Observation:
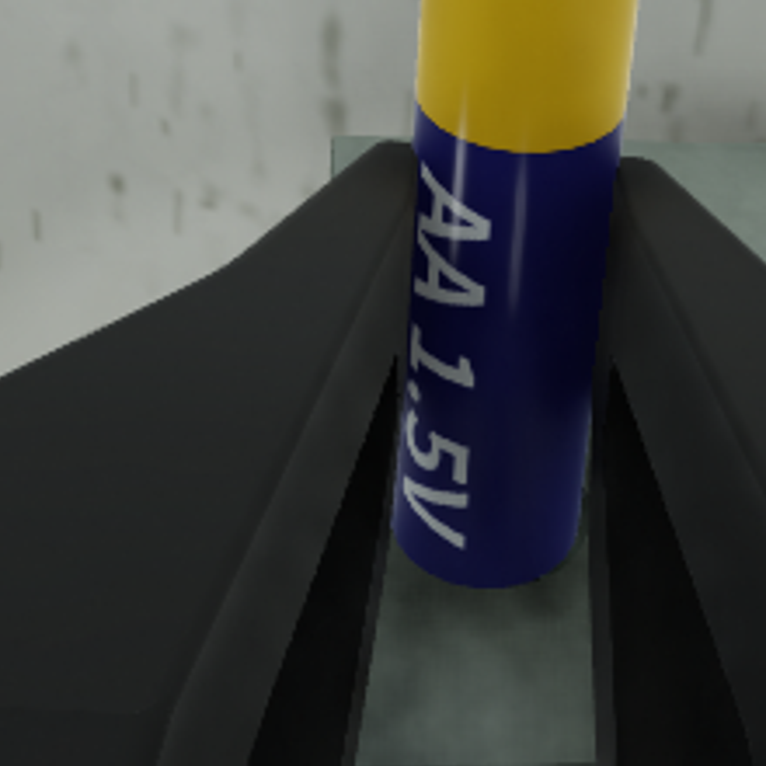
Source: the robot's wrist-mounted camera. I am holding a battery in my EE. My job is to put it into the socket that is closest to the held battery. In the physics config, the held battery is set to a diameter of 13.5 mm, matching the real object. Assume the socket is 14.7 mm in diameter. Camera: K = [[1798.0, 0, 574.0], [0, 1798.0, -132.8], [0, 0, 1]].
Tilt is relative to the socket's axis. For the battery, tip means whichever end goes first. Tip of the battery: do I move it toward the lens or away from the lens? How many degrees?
Away from the lens, 4°
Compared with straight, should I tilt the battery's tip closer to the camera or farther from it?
Farther from the camera.
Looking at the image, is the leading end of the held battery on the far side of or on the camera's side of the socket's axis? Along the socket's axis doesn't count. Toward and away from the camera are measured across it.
Camera's side
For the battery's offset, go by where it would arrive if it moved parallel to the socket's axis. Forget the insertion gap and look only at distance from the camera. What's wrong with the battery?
Too close to the camera.
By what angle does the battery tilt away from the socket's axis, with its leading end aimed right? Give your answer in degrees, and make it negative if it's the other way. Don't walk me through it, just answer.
0
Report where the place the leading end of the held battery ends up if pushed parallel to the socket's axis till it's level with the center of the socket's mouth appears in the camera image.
[480, 558]
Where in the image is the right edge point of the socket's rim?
[590, 516]
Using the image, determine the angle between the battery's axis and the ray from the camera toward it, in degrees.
46
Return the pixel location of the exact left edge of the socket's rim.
[396, 499]
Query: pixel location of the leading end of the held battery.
[484, 519]
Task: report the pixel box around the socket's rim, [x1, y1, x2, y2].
[396, 435, 590, 587]
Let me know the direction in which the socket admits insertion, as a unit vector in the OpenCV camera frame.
[-0.09, 0.88, 0.47]
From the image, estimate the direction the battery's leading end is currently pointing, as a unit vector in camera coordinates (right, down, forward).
[-0.09, 0.91, 0.40]
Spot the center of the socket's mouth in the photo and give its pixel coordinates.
[493, 507]
